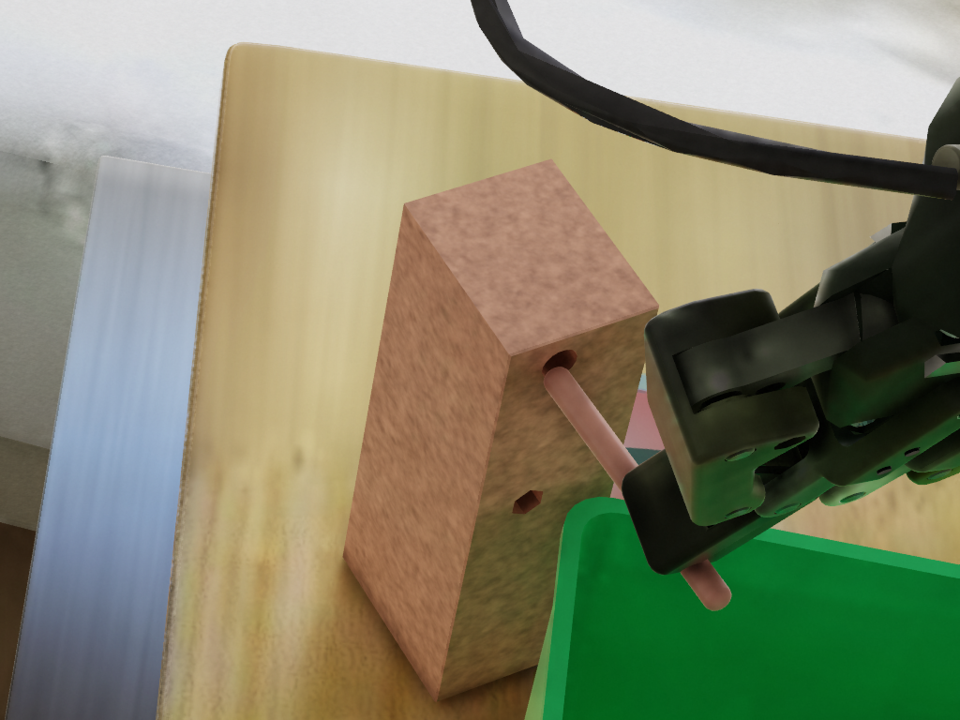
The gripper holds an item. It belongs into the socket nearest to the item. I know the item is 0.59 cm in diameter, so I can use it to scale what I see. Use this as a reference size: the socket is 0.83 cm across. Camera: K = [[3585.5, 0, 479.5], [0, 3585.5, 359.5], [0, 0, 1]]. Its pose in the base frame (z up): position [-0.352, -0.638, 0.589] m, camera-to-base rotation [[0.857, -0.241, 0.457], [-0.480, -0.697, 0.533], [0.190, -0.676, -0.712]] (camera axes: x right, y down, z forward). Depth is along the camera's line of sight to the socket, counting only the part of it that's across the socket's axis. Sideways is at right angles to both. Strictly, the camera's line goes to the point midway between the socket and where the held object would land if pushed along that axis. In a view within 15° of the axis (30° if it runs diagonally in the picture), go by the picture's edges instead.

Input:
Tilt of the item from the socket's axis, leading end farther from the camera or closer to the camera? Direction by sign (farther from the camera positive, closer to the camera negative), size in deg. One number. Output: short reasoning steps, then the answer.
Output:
If it were straight, the item would be seen about 59° from end-on
It's seen about 59° from end-on
Its tail end leans 59 - 59 = 0°
=> 0
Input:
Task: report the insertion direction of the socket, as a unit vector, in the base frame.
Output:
[0.00, 1.00, 0.00]
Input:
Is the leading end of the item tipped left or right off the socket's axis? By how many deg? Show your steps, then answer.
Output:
Leading end at (552, 373)
50 mm back along its center line: (680, 547)
If it were straight, that would be at (675, 549)
The difference has a component of 4.9 px right
At about 5.03 px/mm, that's 4.9 / 5.03 = 1.0 mm
Its tail end leans asin(1.0 / 50) = 1° that way, so its leading end points left
=> Left, 1°
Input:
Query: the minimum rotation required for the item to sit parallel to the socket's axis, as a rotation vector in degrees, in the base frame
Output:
[0, 0, -1]
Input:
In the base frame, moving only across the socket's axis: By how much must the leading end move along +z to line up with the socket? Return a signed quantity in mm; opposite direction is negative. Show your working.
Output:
Move right ≈ 2.3 mm, along [0.83, 0.00, 0.56]
Move farther from the camera ≈ 1.1 mm, along [0.56, 0.00, -0.83]
z: 2.3 × 0.56 + 1.1 × -0.83 = 0.4 mm
=> 0.4
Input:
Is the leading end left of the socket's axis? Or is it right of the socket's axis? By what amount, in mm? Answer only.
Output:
Left, 2.3 mm
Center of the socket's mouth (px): (559, 364)
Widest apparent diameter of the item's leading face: 28 px
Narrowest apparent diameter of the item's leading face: 14 px
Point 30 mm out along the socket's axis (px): (632, 467)
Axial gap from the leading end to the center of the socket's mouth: 1.5 mm
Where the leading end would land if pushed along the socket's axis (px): (548, 368)
